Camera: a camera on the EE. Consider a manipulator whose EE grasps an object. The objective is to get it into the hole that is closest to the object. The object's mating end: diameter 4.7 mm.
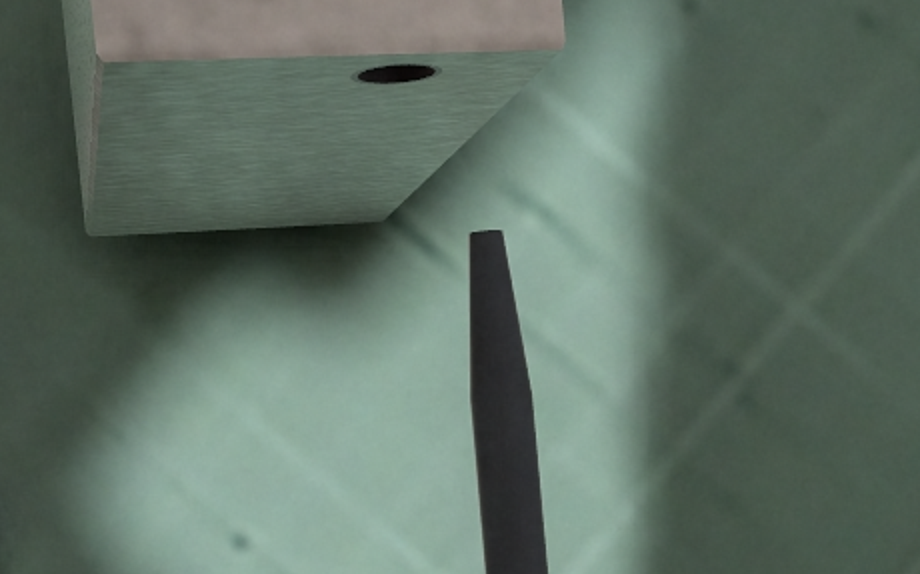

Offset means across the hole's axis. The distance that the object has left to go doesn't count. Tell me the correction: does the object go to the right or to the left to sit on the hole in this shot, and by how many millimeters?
To the left, 5 millimeters
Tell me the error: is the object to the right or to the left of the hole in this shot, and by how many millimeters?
To the right, 5 millimeters
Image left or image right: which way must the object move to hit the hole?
Image left
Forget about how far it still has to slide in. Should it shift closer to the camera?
No
